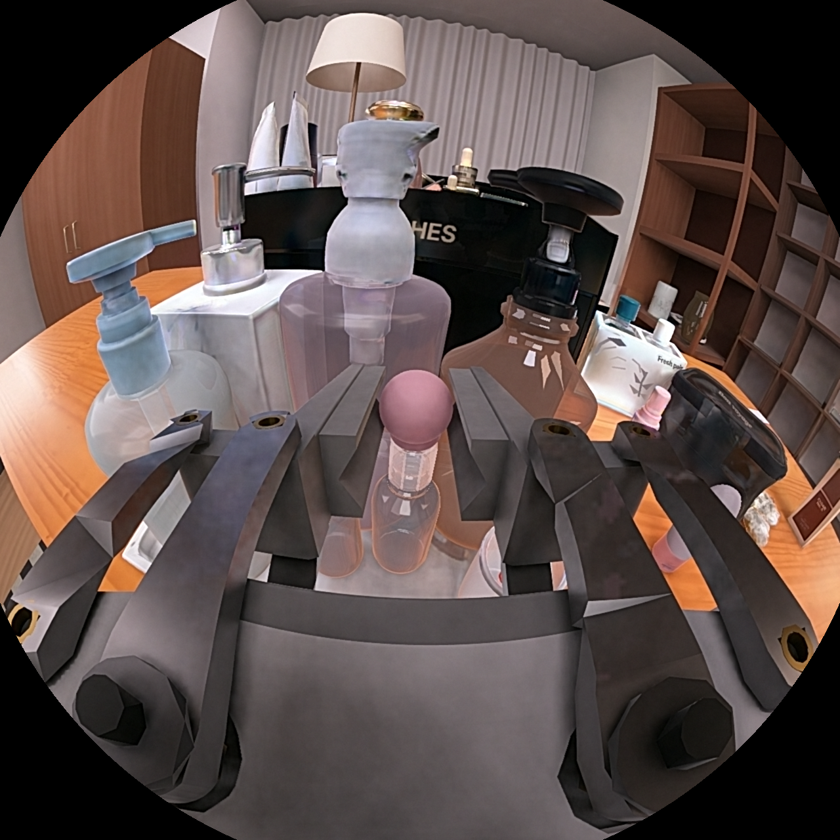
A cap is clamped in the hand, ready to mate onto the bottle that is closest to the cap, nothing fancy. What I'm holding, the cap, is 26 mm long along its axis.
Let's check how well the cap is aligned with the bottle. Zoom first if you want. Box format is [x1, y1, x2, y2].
[340, 310, 490, 460]
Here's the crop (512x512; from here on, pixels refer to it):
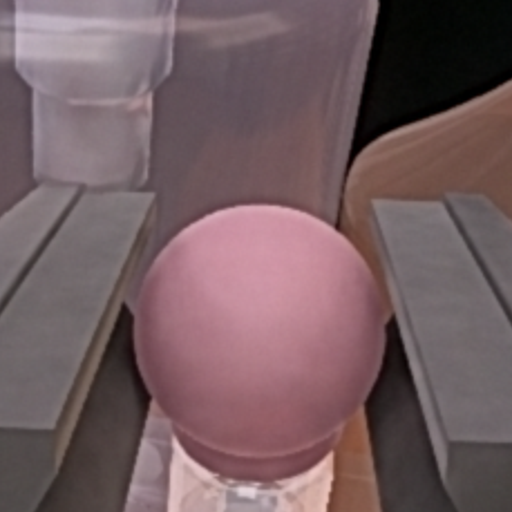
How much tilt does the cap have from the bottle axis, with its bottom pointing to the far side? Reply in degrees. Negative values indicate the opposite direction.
+10
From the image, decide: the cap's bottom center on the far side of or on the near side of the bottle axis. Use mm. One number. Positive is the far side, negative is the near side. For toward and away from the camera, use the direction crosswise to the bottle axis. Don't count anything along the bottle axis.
+2
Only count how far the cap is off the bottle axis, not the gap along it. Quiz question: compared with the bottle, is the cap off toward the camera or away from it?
Away from it
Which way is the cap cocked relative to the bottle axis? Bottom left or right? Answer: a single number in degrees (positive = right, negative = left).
+4
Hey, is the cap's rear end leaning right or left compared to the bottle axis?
Left
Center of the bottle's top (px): [254, 439]
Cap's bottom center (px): [257, 412]
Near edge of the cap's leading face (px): [248, 483]
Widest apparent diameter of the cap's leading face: 175 px
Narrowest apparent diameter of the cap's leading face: 136 px
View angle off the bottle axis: 47 degrees
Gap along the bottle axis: 2 mm
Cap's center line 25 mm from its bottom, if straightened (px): [282, 217]
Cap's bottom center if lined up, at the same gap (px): [256, 426]
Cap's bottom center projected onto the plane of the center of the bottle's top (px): [255, 426]
